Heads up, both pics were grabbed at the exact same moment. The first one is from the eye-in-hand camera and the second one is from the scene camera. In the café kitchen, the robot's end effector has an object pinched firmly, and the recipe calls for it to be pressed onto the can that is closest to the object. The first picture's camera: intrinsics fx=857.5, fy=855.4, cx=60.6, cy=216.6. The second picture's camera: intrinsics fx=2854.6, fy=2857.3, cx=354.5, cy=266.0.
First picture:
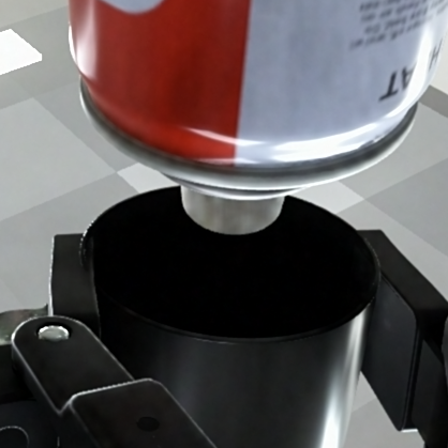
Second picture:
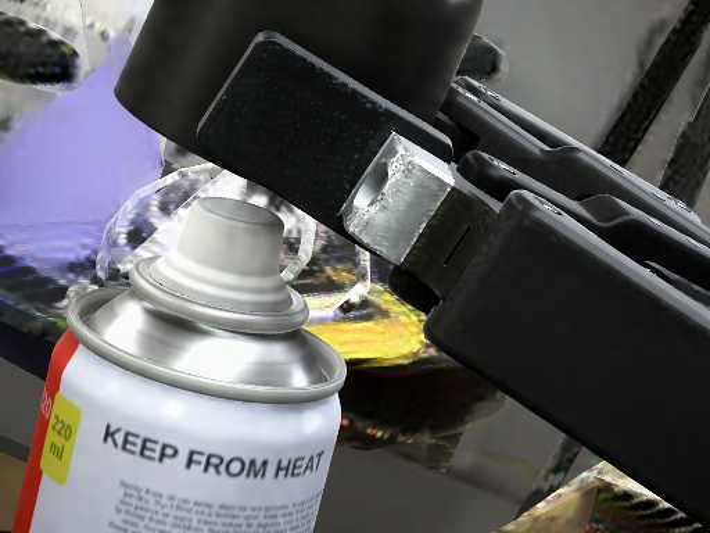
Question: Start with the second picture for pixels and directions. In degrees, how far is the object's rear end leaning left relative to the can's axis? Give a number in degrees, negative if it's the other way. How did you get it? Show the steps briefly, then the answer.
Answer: Leading end at [253, 152]
20 mm back along its center line: [300, 47]
If it were straight, that would be at [279, 41]
The difference has a component of 21.6 px right
At about 5.84 px/mm, that's 21.6 / 5.84 = 3.7 mm
Its rear end leans asin(3.7 / 20) = 11° that way, so its leading end points left
=> -11
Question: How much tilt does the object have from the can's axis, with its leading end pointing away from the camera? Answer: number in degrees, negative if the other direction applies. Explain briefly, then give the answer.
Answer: If it were straight, the object would be seen about 77° from end-on
It's seen about 80° from end-on
Its rear end leans 80 - 77 = 3° away from the camera, so its leading end points toward the camera
=> -3
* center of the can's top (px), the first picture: [231, 204]
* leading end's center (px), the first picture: [226, 250]
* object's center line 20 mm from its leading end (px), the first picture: [218, 338]
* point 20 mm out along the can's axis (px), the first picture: [222, 286]
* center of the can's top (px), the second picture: [239, 210]
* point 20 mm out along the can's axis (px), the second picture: [265, 101]
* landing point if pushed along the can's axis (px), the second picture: [239, 210]
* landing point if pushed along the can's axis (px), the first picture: [231, 204]
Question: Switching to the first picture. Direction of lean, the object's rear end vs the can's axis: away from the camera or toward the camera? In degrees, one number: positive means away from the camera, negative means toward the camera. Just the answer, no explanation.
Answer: -11
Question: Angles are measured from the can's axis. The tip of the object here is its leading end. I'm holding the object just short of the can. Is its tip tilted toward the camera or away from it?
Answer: Away from the camera.
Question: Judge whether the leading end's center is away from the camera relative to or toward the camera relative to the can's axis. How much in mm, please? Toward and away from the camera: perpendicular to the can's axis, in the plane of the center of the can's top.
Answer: 0.0 mm
